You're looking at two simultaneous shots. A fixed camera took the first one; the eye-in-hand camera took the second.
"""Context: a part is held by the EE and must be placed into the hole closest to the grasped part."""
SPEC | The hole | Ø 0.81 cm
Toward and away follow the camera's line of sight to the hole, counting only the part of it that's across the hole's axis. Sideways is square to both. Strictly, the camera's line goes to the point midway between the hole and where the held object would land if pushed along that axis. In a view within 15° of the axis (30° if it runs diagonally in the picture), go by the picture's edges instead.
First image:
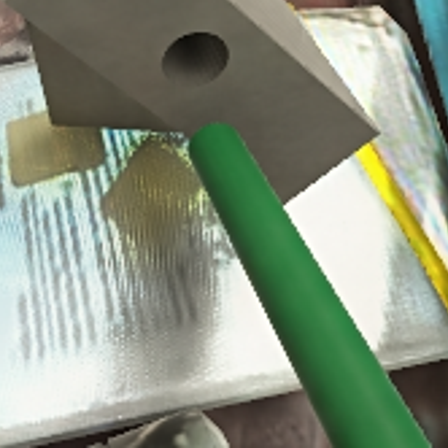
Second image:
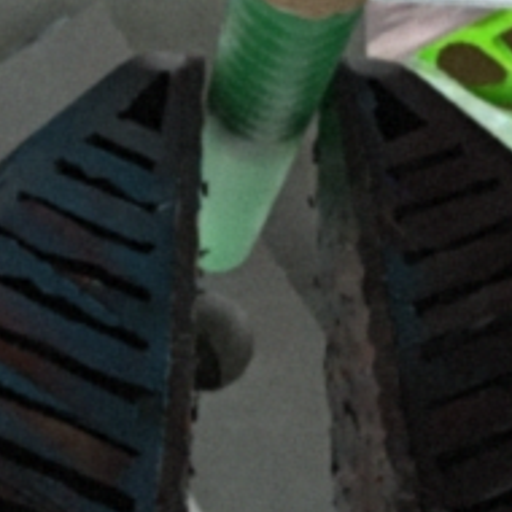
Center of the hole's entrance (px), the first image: x=195, y=60
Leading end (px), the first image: x=211, y=142
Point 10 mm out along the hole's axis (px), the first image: x=223, y=124
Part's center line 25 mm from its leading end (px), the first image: x=333, y=360
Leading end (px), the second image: x=216, y=233
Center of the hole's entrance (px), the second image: x=205, y=340
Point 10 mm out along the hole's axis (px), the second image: x=220, y=323
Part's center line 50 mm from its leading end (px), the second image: x=244, y=144
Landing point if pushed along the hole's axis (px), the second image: x=209, y=242
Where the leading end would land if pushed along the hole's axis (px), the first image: x=198, y=111
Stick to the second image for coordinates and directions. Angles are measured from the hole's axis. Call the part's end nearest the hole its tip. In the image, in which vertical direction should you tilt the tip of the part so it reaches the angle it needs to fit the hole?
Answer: Down
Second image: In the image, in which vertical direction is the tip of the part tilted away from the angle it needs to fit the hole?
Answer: Up
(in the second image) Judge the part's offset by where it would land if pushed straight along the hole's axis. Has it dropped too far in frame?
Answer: No
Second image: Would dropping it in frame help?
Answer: Yes
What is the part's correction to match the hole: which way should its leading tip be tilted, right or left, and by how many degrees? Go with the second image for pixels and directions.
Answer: Left, 5 degrees
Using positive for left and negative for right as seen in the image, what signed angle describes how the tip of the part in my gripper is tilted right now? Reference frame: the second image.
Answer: -5°
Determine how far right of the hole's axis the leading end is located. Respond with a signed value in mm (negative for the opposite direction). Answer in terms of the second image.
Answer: 0.6
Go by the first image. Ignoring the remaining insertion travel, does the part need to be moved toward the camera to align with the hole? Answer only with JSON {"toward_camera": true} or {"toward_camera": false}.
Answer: {"toward_camera": true}
